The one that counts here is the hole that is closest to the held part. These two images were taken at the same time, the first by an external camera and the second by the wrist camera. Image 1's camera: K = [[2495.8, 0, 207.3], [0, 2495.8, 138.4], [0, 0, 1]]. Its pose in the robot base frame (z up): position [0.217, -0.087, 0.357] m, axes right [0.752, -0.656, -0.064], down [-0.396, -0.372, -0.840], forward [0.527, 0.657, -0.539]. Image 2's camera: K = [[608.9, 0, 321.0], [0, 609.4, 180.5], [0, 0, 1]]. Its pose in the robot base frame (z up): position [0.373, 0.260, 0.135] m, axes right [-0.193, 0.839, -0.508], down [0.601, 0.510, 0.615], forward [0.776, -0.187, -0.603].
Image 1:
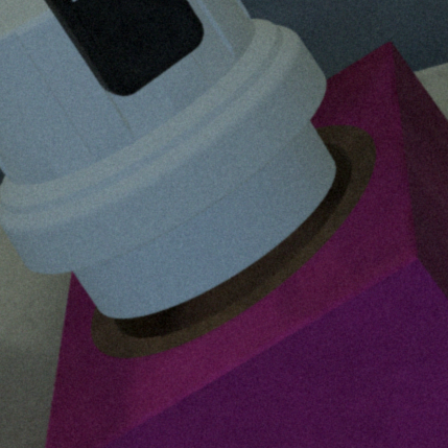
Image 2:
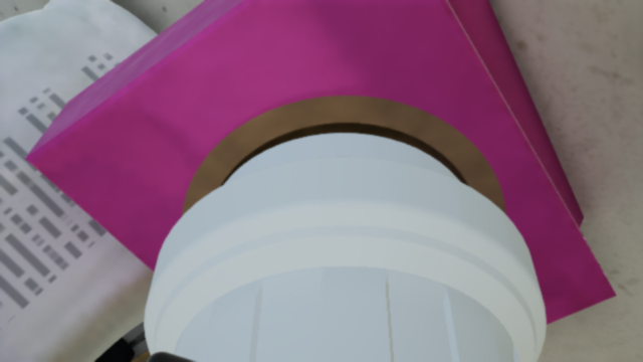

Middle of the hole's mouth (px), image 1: [231, 238]
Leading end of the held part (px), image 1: [215, 234]
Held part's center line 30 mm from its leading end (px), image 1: [140, 116]
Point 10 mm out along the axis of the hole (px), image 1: [203, 202]
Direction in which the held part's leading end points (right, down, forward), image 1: [0.51, 0.81, 0.28]
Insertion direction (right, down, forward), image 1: [0.57, 0.75, 0.33]
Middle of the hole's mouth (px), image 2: [343, 240]
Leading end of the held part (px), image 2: [342, 241]
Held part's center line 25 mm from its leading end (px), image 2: [343, 337]
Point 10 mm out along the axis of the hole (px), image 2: [344, 271]
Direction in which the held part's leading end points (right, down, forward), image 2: [0.02, -0.64, 0.77]
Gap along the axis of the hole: 3.6 mm
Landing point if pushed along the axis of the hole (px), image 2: [341, 230]
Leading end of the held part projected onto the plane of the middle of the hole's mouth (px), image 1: [225, 247]

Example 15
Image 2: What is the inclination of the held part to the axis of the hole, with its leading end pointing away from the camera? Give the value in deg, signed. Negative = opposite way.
-5

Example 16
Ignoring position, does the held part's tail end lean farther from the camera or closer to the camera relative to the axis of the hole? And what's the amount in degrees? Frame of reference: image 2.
Farther, 5°

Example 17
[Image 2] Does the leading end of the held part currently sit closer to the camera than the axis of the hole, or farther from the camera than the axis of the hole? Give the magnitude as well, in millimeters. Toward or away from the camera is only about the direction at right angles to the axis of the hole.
Closer, 3.0 mm

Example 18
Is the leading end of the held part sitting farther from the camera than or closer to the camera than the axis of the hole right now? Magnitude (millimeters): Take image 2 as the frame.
Closer, 3.0 mm

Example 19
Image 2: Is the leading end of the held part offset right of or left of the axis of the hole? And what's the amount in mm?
Left, 0.3 mm

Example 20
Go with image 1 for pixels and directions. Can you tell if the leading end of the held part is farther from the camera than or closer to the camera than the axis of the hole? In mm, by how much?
Closer, 2.2 mm

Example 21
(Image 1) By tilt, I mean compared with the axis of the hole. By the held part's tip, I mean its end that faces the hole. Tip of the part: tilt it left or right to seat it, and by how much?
Right by 5°

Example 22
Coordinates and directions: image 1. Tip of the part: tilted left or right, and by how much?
Left by 5°
